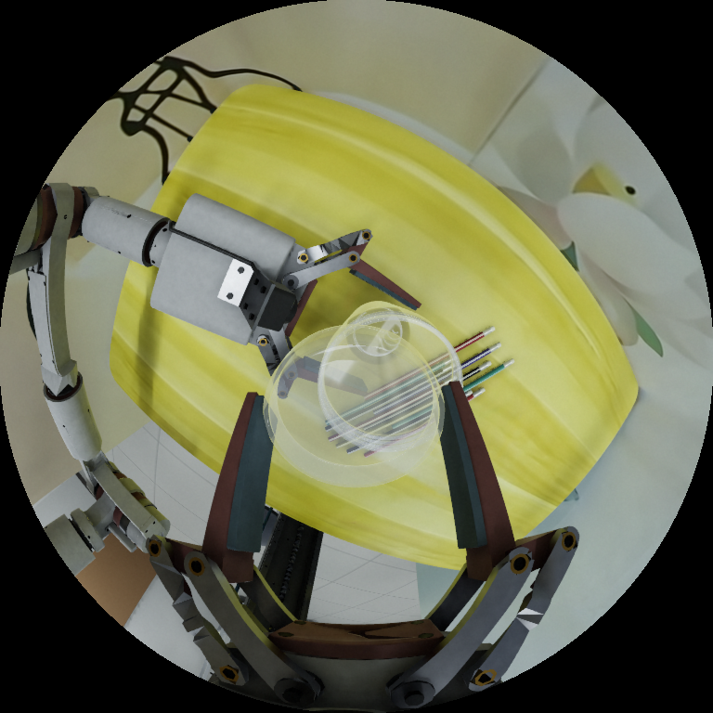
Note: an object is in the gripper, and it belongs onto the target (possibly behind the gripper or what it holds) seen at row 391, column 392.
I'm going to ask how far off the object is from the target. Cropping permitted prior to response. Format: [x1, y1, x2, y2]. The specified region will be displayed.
[190, 230, 540, 580]
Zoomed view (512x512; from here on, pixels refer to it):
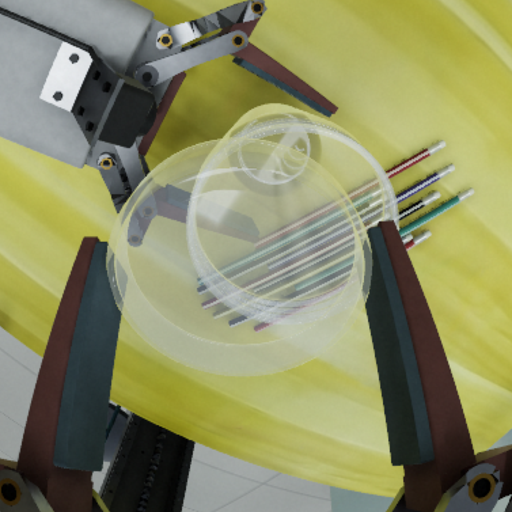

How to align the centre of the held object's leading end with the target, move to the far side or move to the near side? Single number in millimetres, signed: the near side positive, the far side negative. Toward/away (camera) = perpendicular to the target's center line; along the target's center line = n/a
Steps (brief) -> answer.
Leading end at (239, 260), target at (295, 236)
Gap along the axis ≈ 5.2 mm
Pushed straight on, it lands at (240, 252)
Its miss has a component of 13.9 px to the far side
Scale that way ≈ 3.04 px/mm
Offset = 13.9 / 3.04 = 4.6 mm
So: 4.6

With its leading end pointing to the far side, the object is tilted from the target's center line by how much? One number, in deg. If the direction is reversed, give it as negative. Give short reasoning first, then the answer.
Leading end at (239, 260)
10 mm back along its center line: (238, 279)
If it were straight, that would be at (237, 276)
The difference has a component of 2.9 px to the far side
At about 3.27 px/mm, that's 2.9 / 3.27 = 0.9 mm
Its rear end leans asin(0.9 / 10) = 5° that way, so its leading end points to the near side
So: -5
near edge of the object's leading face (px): (230, 137)
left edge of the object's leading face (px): (123, 261)
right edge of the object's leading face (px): (361, 252)
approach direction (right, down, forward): [0.05, -0.24, 0.97]
